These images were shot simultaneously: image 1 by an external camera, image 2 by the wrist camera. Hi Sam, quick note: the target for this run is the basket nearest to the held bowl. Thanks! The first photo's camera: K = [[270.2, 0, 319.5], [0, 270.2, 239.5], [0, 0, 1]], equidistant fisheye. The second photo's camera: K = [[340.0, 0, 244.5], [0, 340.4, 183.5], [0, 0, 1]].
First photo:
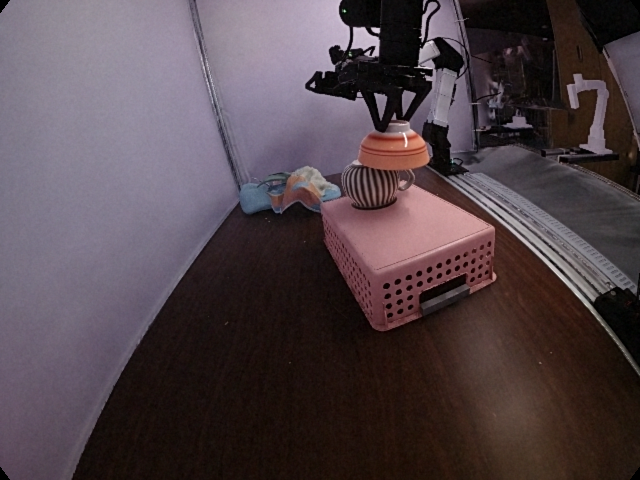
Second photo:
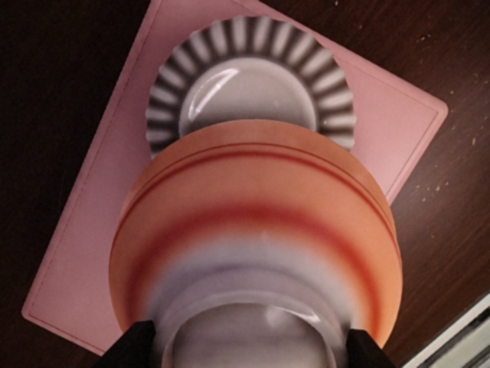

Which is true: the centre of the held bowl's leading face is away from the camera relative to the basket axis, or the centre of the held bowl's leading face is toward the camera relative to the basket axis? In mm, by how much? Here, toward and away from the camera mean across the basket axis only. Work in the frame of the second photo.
toward, 17.6 mm
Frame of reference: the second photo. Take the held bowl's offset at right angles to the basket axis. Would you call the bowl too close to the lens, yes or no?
Yes
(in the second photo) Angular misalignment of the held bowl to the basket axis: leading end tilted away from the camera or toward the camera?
toward
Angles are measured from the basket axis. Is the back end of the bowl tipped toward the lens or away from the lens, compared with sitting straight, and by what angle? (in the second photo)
Away from the lens, 8°
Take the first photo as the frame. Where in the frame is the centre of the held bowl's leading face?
(393, 158)
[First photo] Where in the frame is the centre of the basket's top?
(394, 211)
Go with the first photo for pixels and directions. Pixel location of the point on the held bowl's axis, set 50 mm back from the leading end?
(392, 127)
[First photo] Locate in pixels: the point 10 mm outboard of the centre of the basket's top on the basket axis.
(393, 206)
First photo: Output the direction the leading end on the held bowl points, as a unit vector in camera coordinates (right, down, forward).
[0.12, 0.82, 0.56]
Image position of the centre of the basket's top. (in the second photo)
(214, 222)
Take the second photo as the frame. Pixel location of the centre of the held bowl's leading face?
(254, 256)
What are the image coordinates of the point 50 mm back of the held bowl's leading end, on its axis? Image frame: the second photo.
(249, 349)
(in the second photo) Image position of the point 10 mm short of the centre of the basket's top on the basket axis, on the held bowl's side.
(212, 227)
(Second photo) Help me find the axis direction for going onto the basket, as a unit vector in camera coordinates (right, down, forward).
[0.05, -0.18, 0.98]
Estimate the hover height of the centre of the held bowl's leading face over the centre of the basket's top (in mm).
80.3 mm
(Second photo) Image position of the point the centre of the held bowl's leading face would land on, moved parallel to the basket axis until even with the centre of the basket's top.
(257, 208)
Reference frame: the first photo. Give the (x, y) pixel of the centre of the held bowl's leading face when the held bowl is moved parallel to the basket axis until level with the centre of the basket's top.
(399, 204)
